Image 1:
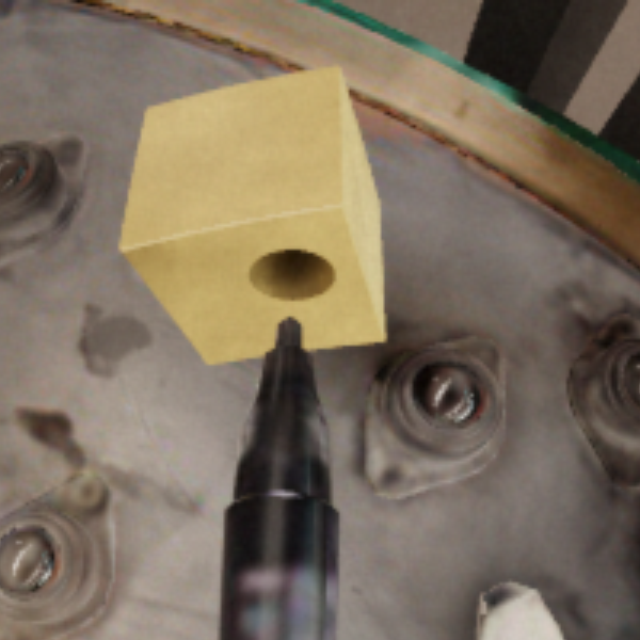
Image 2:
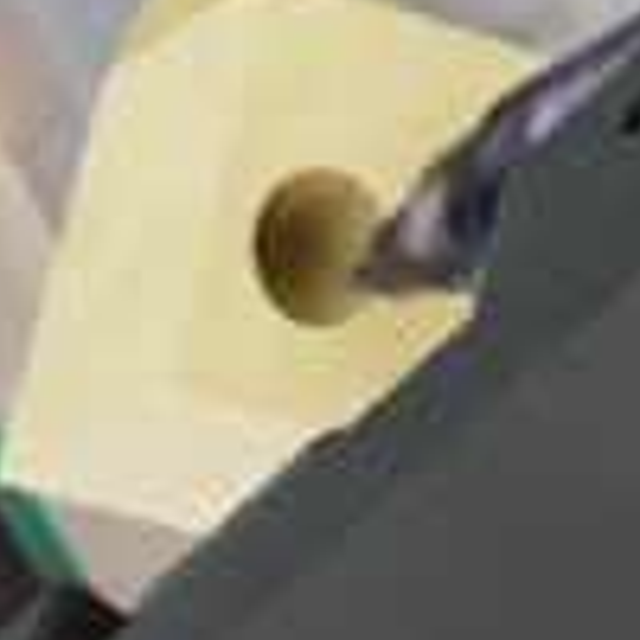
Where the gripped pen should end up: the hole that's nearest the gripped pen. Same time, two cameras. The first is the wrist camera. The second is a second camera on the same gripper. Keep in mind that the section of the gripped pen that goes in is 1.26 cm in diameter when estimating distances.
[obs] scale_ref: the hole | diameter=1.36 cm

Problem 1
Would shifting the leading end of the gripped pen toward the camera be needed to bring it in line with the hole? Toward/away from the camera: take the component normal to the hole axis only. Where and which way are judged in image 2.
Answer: No
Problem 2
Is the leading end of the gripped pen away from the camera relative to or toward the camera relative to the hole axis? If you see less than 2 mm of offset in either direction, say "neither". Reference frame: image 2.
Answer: Toward
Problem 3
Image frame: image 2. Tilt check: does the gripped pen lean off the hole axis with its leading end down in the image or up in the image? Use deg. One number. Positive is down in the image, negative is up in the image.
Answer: 1
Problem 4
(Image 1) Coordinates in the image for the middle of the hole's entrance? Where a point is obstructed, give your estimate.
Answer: x=292, y=276
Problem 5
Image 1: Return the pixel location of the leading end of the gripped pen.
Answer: x=290, y=318
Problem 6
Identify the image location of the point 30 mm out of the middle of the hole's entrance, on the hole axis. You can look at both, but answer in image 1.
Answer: x=288, y=435
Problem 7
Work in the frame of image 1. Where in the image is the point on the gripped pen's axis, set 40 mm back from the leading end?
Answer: x=279, y=584
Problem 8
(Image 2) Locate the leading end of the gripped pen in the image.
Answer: x=359, y=283
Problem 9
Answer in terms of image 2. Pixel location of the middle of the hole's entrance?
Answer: x=321, y=246
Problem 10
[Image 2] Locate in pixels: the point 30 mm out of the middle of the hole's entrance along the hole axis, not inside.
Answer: x=484, y=156
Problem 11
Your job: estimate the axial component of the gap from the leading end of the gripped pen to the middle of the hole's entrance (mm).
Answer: 14.2 mm
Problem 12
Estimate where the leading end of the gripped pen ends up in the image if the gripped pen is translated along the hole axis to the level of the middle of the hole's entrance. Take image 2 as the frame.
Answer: x=284, y=323
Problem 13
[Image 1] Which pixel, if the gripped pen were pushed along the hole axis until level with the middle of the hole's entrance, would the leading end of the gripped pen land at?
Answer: x=292, y=247
